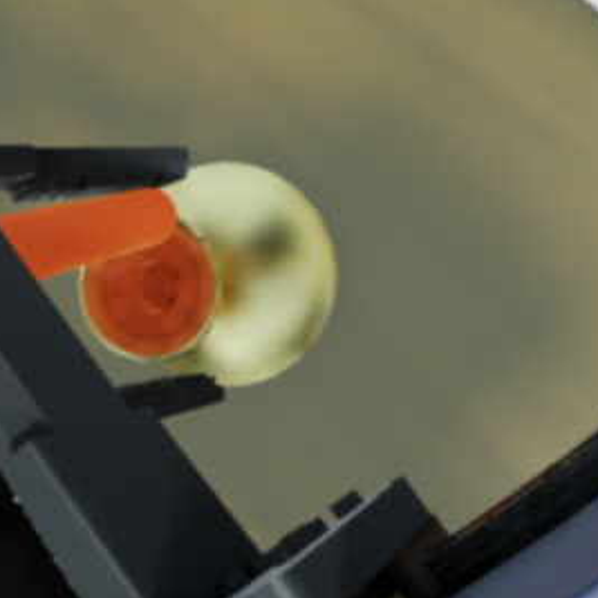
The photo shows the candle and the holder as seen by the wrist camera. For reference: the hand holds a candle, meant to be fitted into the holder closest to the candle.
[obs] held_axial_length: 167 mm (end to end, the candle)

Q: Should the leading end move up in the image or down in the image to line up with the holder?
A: Down
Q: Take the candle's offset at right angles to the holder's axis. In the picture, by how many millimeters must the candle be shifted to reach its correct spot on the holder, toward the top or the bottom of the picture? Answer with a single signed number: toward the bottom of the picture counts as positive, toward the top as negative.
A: +15 mm
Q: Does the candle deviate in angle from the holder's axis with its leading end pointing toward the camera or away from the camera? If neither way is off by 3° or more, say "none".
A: Toward
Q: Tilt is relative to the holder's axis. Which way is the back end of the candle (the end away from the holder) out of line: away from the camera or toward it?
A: Away from the camera
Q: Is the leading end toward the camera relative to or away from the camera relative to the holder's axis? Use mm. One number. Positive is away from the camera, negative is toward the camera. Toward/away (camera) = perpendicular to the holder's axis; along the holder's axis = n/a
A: -11
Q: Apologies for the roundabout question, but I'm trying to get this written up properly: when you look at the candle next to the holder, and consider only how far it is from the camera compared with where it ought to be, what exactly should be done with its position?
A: Move it farther from the camera
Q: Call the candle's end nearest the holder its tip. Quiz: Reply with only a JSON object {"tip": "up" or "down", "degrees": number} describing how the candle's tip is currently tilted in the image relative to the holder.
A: {"tip": "up", "degrees": 6.4}
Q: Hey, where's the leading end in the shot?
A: (153, 215)
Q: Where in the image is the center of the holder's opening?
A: (146, 287)
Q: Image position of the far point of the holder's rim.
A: (85, 290)
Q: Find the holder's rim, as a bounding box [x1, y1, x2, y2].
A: [85, 221, 211, 353]
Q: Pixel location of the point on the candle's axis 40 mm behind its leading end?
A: (51, 240)
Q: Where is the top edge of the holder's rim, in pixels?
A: (142, 221)
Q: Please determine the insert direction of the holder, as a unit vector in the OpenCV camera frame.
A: [0.35, 0.11, 0.93]
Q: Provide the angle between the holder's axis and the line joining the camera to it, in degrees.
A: 19.7°
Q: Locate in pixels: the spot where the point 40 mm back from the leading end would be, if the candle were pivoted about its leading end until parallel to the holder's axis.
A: (73, 212)
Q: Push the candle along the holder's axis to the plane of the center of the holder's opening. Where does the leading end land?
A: (188, 217)
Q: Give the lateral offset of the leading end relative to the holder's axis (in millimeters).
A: 19 mm
